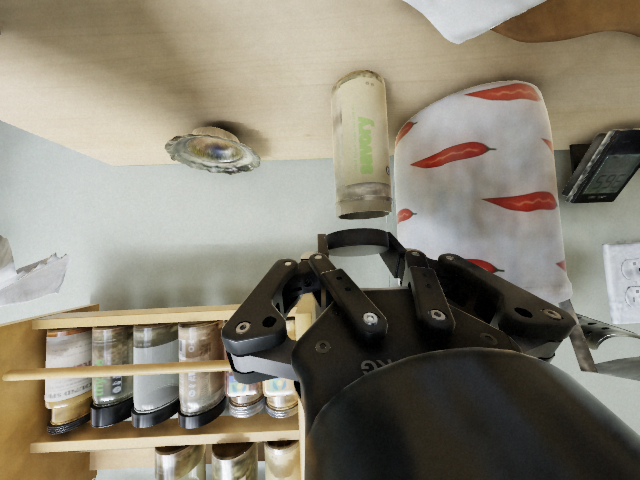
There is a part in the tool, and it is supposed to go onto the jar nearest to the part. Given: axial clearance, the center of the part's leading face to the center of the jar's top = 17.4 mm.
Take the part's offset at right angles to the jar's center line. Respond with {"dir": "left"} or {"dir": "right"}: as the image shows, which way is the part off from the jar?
{"dir": "left"}
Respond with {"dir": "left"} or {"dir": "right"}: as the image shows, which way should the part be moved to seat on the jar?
{"dir": "right"}
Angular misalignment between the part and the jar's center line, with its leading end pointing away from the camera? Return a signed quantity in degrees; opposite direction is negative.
11
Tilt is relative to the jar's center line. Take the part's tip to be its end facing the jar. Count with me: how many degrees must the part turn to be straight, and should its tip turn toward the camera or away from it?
11 degrees, toward the camera.
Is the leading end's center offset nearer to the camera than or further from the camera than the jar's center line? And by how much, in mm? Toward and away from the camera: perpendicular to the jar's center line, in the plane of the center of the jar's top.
Can't tell exactly from this view: probably between 10 mm nearer and 12 mm further. I'd look again from closer, or from another side.
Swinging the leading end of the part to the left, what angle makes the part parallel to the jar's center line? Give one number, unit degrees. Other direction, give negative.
-2
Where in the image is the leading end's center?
[355, 237]
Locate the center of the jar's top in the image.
[363, 215]
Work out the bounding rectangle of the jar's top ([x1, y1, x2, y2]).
[336, 210, 391, 219]
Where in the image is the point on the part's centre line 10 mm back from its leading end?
[355, 249]
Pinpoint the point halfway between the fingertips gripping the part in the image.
[352, 242]
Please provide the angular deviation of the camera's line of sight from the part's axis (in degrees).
76 degrees
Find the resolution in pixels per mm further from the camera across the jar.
0.2
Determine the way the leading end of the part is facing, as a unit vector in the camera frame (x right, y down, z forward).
[-0.03, -0.97, 0.24]
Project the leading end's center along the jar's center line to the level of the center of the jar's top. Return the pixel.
[353, 215]
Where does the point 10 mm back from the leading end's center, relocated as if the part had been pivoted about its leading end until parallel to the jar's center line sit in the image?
[355, 249]
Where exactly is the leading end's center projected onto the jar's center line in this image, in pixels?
[364, 237]
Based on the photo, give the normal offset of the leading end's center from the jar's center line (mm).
8 mm
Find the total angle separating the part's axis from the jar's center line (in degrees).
11 degrees
